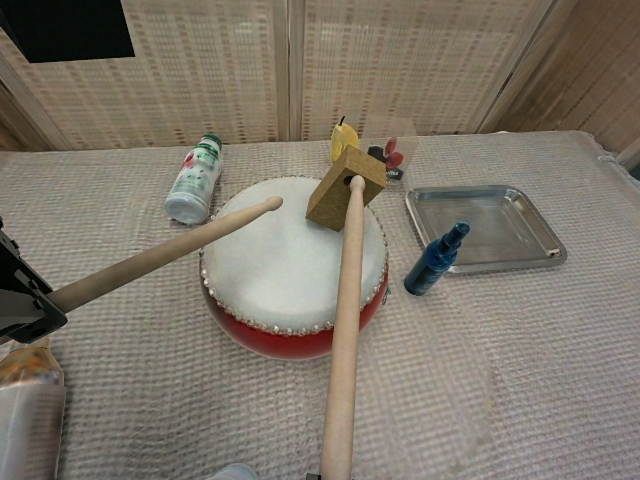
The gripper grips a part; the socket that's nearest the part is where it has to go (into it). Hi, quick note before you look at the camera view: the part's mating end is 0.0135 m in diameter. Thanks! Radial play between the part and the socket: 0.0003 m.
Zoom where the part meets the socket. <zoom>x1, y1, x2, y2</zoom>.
<zoom>300, 150, 400, 250</zoom>
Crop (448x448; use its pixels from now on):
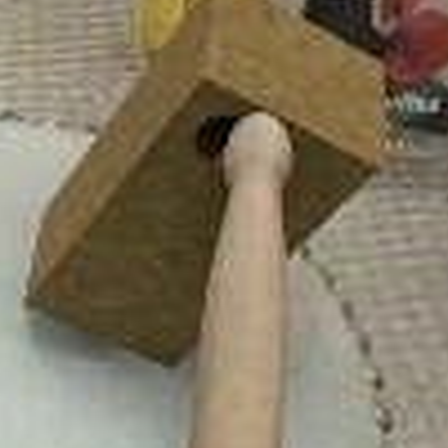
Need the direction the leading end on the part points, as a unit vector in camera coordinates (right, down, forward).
[0.13, -0.81, 0.57]
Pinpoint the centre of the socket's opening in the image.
(228, 141)
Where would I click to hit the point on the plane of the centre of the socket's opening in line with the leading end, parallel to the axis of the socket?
(260, 119)
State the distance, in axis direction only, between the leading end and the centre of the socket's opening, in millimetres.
0.7 mm
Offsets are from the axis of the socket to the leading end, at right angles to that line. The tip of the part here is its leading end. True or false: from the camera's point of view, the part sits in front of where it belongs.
True
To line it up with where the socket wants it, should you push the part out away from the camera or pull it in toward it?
Push out
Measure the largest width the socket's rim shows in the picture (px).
68 px
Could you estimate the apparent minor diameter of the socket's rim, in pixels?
51 px
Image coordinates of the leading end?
(260, 122)
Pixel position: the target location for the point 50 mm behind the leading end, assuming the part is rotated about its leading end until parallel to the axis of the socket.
(244, 309)
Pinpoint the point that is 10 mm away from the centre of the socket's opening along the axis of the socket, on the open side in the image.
(224, 175)
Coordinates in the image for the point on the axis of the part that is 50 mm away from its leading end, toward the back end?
(246, 310)
